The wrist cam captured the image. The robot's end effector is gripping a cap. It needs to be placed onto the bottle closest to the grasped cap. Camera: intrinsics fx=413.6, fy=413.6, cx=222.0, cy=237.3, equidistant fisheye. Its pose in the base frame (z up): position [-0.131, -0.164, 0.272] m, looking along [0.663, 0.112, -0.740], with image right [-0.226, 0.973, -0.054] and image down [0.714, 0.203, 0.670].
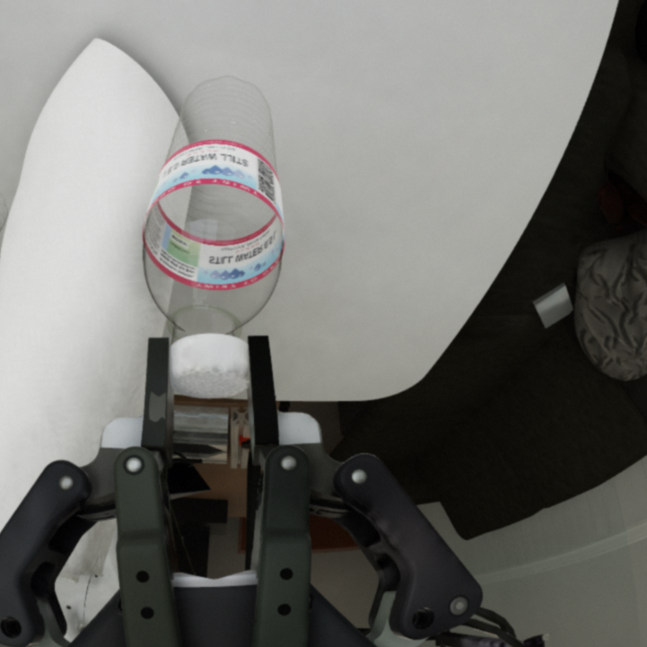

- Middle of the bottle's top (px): (201, 352)
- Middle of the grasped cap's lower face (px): (209, 353)
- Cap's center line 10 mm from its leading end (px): (210, 380)
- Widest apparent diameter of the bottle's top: 63 px
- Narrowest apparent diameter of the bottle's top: 33 px
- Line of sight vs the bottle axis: 58 degrees
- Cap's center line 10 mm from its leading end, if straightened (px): (207, 379)
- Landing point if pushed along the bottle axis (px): (210, 342)
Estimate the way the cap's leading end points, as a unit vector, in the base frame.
[-0.07, -0.10, -0.99]
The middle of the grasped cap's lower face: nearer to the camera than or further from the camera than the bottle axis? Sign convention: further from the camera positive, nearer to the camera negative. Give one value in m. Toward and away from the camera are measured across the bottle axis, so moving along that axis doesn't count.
-0.0070
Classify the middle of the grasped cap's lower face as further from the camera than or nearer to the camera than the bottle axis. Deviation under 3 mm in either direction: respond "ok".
Nearer
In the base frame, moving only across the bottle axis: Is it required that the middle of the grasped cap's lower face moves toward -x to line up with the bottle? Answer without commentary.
No
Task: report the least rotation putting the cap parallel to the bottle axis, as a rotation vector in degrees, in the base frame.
[6, -4, 0]
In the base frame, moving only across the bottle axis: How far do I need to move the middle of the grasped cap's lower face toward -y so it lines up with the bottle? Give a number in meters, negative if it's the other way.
0.0018
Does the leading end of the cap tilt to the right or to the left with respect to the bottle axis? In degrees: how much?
Left, 5 degrees
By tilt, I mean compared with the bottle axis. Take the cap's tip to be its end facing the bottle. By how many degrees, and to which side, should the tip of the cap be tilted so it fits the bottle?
5° to the right
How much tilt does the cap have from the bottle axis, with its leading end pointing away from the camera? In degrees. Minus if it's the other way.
-5
